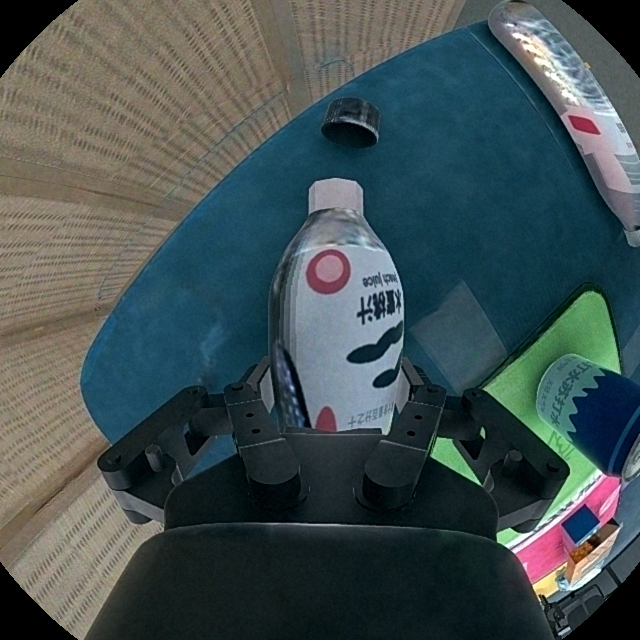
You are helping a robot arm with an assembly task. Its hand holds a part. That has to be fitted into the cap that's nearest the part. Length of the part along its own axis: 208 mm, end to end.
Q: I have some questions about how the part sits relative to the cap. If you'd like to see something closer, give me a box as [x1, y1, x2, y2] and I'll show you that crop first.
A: [150, 110, 530, 490]
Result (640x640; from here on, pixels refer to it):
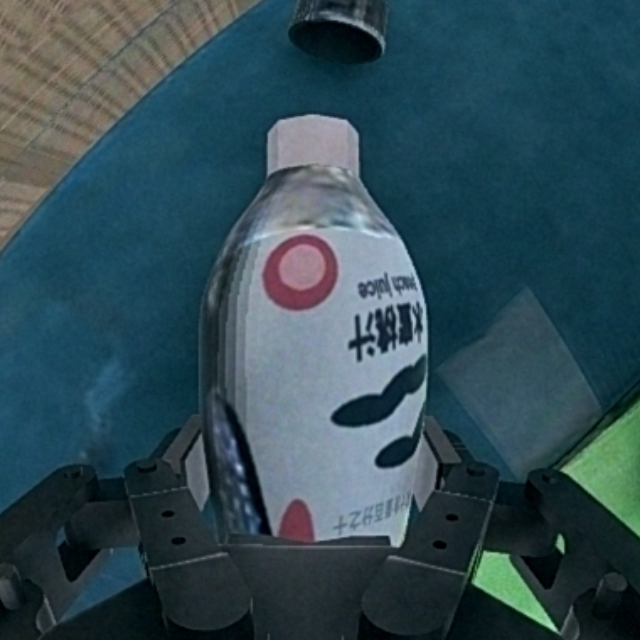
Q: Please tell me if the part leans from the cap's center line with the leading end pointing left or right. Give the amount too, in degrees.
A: 12° left
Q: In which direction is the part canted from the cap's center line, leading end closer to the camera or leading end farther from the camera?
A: Farther
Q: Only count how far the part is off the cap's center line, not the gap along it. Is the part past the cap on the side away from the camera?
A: No
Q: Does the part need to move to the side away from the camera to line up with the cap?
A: Yes
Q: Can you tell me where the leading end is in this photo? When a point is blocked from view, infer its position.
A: (312, 132)
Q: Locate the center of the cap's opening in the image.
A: (335, 43)
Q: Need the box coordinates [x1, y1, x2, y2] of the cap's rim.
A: [293, 22, 377, 62]
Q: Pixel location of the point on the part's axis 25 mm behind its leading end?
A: (313, 208)
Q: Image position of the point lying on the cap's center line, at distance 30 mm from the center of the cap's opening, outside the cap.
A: (318, 119)
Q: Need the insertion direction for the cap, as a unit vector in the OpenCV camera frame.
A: [0.20, -0.96, -0.19]
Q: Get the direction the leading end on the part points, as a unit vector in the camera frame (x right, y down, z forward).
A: [0.00, -1.00, -0.08]
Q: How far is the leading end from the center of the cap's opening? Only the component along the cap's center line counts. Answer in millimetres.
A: 37.4 mm
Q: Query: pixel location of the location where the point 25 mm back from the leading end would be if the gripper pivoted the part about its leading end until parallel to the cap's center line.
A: (296, 208)
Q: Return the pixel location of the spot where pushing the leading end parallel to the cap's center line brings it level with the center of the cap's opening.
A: (334, 32)
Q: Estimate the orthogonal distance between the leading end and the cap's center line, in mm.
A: 7.7
